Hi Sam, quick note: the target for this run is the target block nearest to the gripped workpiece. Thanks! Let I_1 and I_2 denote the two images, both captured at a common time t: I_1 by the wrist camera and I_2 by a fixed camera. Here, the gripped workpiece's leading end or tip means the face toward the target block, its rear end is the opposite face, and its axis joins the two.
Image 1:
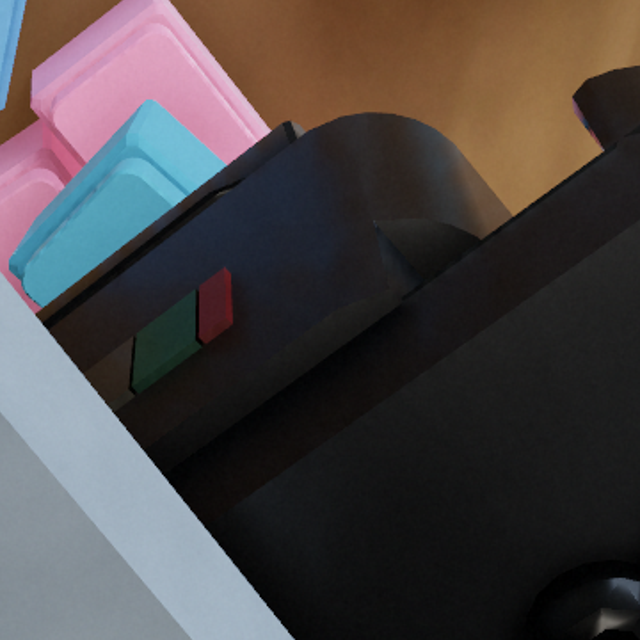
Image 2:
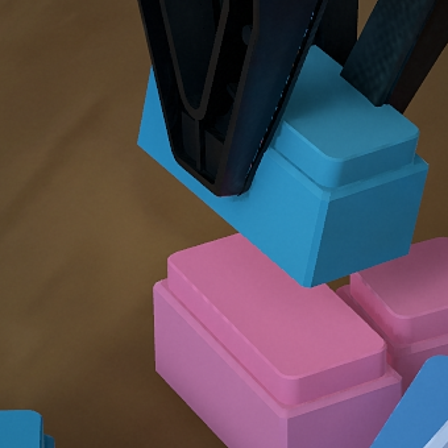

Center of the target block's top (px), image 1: (200, 190)
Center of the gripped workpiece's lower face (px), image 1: (224, 278)
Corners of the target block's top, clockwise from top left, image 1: (40, 115), (161, 20), (350, 260), (236, 345)
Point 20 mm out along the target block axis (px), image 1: (218, 243)
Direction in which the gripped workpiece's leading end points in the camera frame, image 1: [0.01, -0.33, 0.94]
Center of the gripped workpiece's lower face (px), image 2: (271, 198)
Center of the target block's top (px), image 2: (275, 300)
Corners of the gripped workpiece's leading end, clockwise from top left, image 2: (133, 142), (239, 110), (412, 254), (305, 291)
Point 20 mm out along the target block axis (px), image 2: (274, 182)
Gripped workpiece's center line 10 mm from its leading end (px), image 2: (283, 141)
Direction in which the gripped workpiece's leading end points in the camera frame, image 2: [-0.17, 0.81, 0.55]
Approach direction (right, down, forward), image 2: [0.00, 0.85, 0.53]
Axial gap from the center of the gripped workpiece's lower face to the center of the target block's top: 13 mm
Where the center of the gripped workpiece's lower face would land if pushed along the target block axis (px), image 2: (272, 275)
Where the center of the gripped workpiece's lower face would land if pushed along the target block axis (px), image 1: (212, 240)
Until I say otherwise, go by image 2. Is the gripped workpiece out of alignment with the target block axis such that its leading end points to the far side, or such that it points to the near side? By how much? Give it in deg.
2 degrees to the far side
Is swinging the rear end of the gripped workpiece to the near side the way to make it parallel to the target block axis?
No
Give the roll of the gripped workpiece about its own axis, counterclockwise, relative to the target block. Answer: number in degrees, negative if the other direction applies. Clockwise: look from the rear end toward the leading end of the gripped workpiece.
10
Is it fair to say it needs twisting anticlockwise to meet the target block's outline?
No
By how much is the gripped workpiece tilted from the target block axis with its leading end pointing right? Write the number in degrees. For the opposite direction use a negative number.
-10
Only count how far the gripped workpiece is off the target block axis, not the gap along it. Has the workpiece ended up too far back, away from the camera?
Yes
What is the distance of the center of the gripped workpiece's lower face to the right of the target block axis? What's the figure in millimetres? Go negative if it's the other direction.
0
